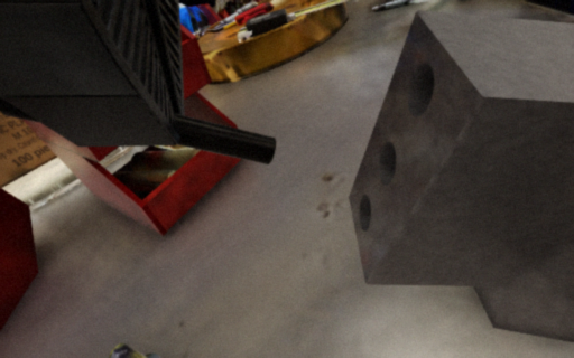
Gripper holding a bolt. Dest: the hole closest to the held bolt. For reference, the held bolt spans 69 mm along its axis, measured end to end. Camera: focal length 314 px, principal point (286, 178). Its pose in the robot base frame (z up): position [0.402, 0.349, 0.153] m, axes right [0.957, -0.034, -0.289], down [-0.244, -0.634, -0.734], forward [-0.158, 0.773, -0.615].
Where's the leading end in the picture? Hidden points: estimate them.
(272, 151)
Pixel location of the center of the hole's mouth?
(387, 163)
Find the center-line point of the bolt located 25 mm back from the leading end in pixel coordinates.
(187, 131)
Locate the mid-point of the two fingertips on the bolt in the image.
(133, 127)
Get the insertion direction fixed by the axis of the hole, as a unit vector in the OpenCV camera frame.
[1.00, 0.04, 0.08]
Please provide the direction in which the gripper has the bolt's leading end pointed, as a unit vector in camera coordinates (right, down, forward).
[0.95, 0.20, 0.23]
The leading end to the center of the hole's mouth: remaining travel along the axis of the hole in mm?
34 mm
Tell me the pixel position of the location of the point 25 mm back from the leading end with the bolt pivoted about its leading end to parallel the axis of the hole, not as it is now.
(188, 147)
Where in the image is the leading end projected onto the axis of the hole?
(272, 158)
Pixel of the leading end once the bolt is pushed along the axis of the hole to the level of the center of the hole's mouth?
(382, 156)
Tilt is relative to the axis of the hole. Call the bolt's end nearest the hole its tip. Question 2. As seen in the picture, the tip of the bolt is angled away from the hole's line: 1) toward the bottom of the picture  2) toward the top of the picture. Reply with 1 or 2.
1
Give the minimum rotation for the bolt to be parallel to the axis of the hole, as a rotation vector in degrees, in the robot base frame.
[0, -13, -1]
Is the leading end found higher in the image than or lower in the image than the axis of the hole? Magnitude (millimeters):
higher, 2 mm
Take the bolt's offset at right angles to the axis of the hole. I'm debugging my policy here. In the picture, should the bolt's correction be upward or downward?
Downward
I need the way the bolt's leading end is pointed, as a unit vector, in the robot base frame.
[0.82, 0.02, -0.57]
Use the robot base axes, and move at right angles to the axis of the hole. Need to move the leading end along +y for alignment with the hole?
no
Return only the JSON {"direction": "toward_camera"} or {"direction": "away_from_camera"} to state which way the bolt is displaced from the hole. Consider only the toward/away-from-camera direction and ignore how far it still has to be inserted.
{"direction": "away_from_camera"}
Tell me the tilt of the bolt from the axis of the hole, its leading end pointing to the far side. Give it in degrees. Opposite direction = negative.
9
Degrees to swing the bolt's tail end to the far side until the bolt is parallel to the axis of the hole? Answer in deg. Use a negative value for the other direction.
9
